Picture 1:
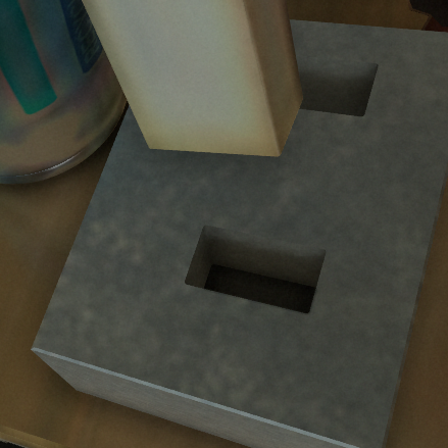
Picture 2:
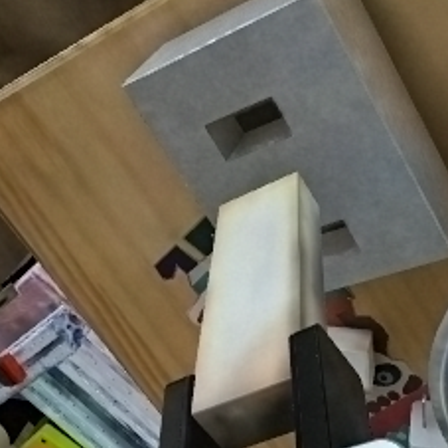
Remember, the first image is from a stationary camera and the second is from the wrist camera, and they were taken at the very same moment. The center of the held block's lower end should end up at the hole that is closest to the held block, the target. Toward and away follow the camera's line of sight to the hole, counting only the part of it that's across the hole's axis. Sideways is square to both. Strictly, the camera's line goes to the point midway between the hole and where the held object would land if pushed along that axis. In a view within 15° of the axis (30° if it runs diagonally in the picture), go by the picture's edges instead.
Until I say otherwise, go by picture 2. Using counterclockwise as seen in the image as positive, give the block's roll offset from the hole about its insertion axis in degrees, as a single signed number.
-2
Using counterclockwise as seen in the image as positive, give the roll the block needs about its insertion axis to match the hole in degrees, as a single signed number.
2
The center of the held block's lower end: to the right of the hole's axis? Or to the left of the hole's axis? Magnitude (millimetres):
right, 17 mm
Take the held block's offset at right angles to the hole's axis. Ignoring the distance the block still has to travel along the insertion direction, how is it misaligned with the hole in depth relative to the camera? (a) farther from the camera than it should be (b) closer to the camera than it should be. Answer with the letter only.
a
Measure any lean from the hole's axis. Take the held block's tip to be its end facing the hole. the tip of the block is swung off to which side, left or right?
left
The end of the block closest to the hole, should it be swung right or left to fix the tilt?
It should be swung right.
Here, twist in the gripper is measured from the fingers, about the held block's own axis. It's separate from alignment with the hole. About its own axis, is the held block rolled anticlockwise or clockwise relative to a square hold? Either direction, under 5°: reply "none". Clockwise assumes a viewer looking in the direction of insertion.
none
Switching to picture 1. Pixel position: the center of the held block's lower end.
(223, 125)
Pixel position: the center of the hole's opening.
(253, 267)
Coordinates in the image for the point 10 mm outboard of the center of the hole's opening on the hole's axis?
(252, 247)
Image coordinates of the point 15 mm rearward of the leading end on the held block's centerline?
(203, 62)
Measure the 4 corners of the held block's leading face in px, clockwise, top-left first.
(174, 96), (304, 98), (280, 158), (148, 150)
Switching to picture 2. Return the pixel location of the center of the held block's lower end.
(269, 206)
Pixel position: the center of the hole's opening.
(248, 130)
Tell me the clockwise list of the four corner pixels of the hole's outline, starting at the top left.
(203, 125), (271, 96), (294, 135), (226, 162)
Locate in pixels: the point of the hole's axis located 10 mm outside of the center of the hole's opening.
(239, 144)
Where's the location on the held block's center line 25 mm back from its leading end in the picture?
(266, 260)
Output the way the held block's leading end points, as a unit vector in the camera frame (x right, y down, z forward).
[0.03, -0.49, 0.87]
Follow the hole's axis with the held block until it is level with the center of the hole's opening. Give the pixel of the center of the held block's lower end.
(291, 156)
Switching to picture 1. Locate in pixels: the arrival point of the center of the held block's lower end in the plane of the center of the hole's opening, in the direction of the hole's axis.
(232, 203)
